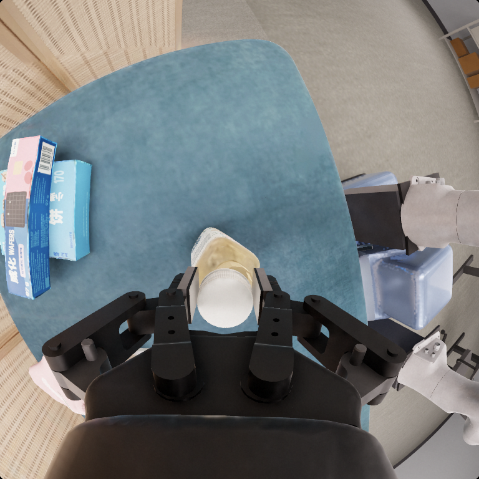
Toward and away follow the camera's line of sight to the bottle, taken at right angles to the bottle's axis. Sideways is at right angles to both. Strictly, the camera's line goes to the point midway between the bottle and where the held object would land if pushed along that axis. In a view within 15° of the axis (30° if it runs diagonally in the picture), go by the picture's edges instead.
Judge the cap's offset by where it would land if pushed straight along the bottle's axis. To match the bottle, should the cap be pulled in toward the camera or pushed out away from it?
Pushed out
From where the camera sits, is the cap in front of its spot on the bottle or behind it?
in front
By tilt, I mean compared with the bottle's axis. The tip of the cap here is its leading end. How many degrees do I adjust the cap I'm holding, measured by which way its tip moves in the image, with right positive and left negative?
-8.3°
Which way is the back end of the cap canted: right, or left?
It's canted left.
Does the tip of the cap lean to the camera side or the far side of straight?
It leans to the far side, by 4.3°.
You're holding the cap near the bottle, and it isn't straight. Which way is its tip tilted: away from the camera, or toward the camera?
away
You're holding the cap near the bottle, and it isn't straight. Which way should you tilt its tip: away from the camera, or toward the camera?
toward
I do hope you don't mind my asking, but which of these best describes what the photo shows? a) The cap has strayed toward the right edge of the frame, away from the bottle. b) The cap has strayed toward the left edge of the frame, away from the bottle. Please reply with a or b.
b
